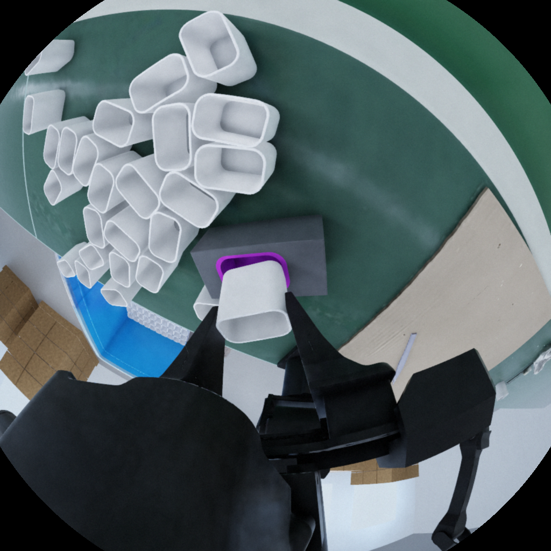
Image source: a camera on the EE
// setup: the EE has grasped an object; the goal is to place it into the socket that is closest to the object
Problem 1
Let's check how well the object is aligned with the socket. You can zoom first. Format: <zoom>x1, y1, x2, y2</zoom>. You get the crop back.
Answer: <zoom>210, 220, 350, 360</zoom>
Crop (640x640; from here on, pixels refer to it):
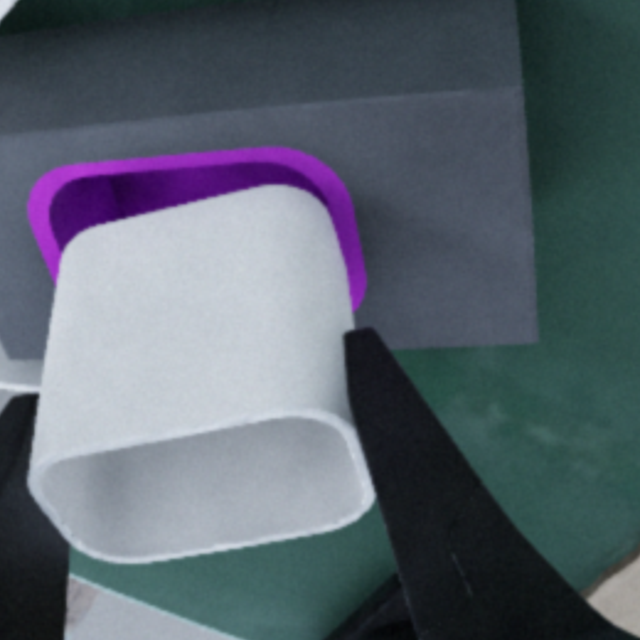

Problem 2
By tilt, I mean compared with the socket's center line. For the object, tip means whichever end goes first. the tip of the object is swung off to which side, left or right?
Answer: left

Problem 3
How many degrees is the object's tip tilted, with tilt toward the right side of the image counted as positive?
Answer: -12°
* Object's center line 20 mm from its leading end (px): [203, 366]

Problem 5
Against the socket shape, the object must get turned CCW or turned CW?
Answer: CW

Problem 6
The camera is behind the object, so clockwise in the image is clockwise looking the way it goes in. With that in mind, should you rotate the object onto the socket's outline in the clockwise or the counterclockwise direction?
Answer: Rotate it in the clockwise direction.
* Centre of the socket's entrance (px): [193, 250]
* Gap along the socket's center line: 5 mm

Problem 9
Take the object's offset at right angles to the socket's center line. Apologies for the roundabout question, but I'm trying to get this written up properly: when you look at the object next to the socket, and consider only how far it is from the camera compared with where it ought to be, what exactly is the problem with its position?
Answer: It's too close to the camera

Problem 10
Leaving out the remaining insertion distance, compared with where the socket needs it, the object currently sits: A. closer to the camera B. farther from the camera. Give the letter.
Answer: A
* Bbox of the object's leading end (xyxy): [61, 183, 345, 344]

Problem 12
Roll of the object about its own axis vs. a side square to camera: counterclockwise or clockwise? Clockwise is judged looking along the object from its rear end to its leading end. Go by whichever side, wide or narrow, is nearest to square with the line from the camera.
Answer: Counterclockwise
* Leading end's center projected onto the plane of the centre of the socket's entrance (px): [211, 248]
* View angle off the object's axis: 43°
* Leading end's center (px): [204, 269]
